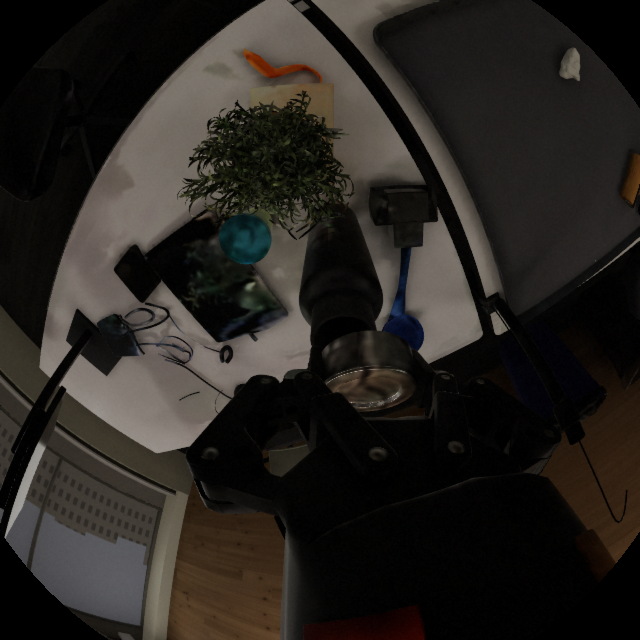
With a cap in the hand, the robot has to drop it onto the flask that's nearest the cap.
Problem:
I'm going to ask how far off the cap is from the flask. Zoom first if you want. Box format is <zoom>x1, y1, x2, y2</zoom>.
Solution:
<zoom>270, 270, 430, 430</zoom>
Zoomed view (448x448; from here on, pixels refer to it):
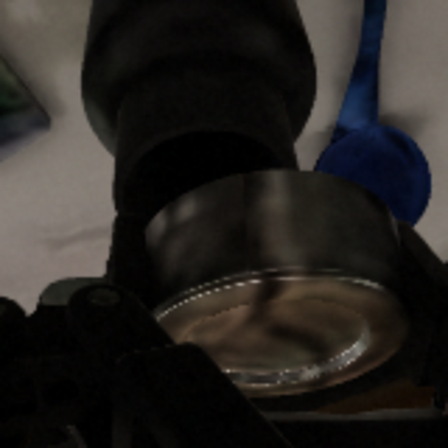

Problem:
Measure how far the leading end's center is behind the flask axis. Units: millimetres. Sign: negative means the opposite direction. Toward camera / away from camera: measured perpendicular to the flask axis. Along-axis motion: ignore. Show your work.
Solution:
Leading end at [269, 249], flask at [207, 197]
Gap along the axis ≈ 27.6 mm
Pushed straight on, it lands at [256, 166]
Its miss has a component of 24.3 px toward the viewer
Scale that way ≈ 2.97 px/mm
Offset = 24.3 / 2.97 = 8.2 mm
=> -8.2

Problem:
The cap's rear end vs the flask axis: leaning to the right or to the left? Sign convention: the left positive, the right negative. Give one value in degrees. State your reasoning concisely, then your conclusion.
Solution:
Leading end at [269, 249]
20 mm back along its center line: [276, 331]
If it were straight, that would be at [279, 322]
The difference has a component of 3.7 px to the left
At about 4.97 px/mm, that's 3.7 / 4.97 = 0.7 mm
Its rear end leans asin(0.7 / 20) = 2° that way, so its leading end points to the right
=> 2

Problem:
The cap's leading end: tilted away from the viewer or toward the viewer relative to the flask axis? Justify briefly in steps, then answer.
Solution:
Leading end at [269, 249]
20 mm back along its center line: [276, 331]
If it were straight, that would be at [279, 322]
The difference has a component of 9.1 px away from the viewer
At about 2.91 px/mm, that's 9.1 / 2.91 = 3.1 mm
Its rear end leans asin(3.1 / 20) = 9° that way, so its leading end points toward the viewer
=> Toward
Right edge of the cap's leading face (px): [395, 237]
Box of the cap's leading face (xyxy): [139, 167, 396, 311]
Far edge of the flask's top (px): [216, 260]
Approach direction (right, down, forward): [0.01, -0.63, 0.78]
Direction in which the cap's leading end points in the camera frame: [0.02, -0.74, 0.67]
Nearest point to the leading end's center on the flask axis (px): [213, 280]
